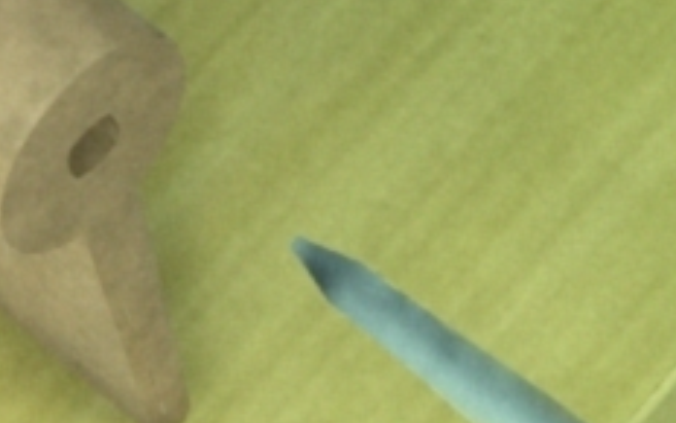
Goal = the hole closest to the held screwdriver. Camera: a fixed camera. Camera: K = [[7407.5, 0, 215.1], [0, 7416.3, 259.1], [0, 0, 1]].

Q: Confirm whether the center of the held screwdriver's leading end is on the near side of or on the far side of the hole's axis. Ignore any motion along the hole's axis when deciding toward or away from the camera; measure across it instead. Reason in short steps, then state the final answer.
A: Leading end at (296,242), hole at (93,146)
Gap along the axis ≈ 18.9 mm
Pushed straight in, it lands at (130,110)
Its miss has a component of 6.9 px to the far side
Scale that way ≈ 5.57 px/mm
Offset = 6.9 / 5.57 = 1.2 mm
=> Far side
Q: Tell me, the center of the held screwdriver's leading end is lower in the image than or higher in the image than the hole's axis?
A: Higher
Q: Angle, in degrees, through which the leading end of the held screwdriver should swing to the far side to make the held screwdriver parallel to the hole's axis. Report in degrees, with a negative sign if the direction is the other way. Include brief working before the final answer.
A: Leading end at (296,242)
20 mm back along its center line: (478,385)
If it were straight, that would be at (477,385)
The difference has a component of 0.8 px to the far side
At about 5.03 px/mm, that's 0.8 / 5.03 = 0.2 mm
Its back end leans asin(0.2 / 20) = 1° that way, so its leading end points to the near side
=> 1
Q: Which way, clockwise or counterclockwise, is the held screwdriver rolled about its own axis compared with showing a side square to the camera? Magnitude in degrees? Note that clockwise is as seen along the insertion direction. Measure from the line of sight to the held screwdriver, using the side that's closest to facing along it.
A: 4° counterclockwise
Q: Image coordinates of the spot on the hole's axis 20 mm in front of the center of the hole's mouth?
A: (269,286)
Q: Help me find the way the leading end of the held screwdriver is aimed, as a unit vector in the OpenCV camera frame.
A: [-0.71, -0.56, 0.42]
